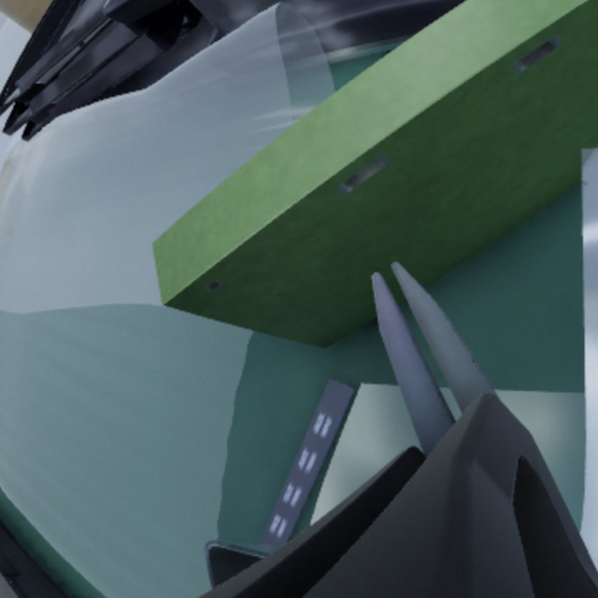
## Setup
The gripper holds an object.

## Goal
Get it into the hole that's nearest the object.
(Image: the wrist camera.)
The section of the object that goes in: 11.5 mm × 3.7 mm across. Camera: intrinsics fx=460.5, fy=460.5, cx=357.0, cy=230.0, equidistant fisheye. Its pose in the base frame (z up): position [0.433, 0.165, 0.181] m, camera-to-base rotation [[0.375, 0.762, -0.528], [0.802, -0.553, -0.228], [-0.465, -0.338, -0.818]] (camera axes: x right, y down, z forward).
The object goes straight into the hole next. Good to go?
No. Swing the object's tail end 2° away from the camera, pivoting on its leading end. Move the object 6 mm right and 3 mm toward the camera. Then push it straight in.
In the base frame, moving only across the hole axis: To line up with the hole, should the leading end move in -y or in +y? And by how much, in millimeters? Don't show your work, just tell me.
+y, 7 mm
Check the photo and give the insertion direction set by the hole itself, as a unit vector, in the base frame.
[-1.00, 0.00, 0.00]
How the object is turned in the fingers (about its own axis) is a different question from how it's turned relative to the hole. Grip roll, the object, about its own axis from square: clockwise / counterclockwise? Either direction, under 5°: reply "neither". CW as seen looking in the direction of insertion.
Clockwise
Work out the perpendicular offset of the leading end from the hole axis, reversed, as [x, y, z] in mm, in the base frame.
[0.0, 6.6, 1.5]
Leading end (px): [384, 266]
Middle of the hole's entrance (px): [363, 175]
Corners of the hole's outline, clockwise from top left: [340, 185], [379, 157], [386, 165], [349, 191]
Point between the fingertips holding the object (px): [465, 444]
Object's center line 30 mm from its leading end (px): [439, 378]
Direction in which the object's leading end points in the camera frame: [-0.36, -0.75, 0.56]
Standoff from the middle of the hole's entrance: 25 mm
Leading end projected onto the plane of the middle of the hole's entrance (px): [346, 191]
